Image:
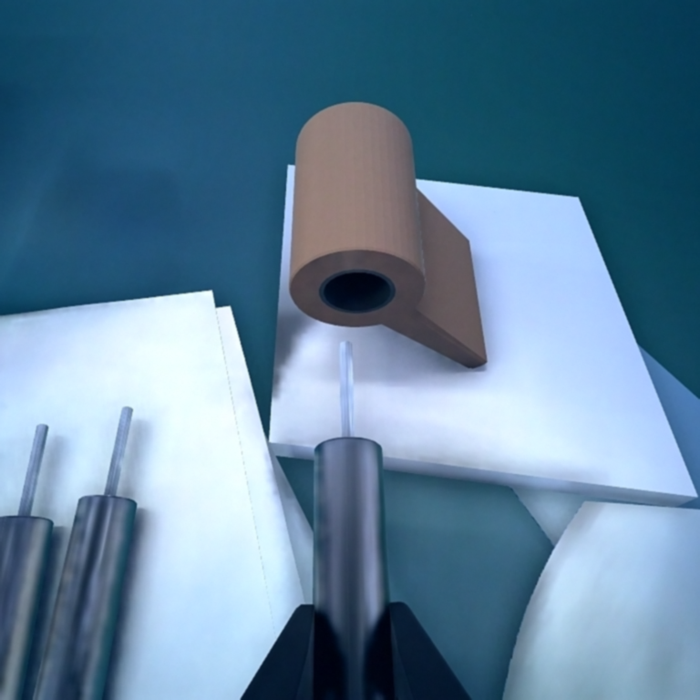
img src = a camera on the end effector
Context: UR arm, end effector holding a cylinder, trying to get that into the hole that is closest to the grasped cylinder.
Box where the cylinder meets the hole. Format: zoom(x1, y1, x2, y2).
zoom(190, 170, 550, 530)
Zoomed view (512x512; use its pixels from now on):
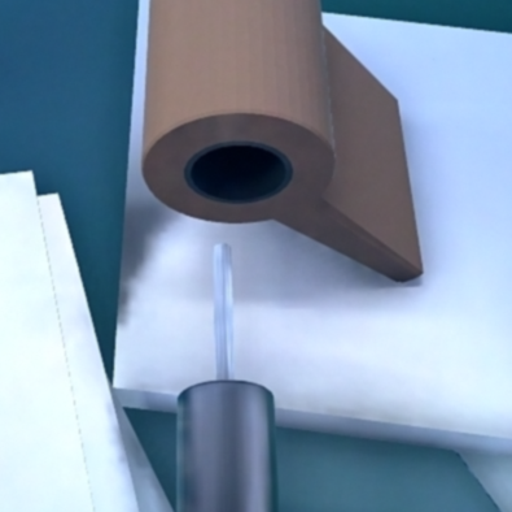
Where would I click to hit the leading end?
[222, 246]
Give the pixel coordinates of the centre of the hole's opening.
[238, 174]
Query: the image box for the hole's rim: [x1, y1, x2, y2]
[190, 145, 286, 200]
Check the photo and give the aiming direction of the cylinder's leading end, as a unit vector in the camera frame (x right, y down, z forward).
[-0.02, -0.86, 0.51]
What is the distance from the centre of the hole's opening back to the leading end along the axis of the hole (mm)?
11.2 mm
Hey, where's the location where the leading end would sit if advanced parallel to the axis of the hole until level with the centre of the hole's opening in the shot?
[221, 190]
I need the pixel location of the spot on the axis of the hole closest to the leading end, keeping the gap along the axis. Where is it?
[239, 231]
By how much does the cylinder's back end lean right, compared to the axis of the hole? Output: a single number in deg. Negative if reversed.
1
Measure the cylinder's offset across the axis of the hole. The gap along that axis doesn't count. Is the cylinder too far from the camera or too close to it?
Too far from the camera, by 4.9 mm.
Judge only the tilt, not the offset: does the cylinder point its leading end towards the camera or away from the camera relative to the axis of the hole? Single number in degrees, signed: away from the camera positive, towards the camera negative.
2
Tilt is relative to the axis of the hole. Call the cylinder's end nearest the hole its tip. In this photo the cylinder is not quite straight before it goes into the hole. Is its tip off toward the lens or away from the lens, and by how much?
Away from the lens, 2°
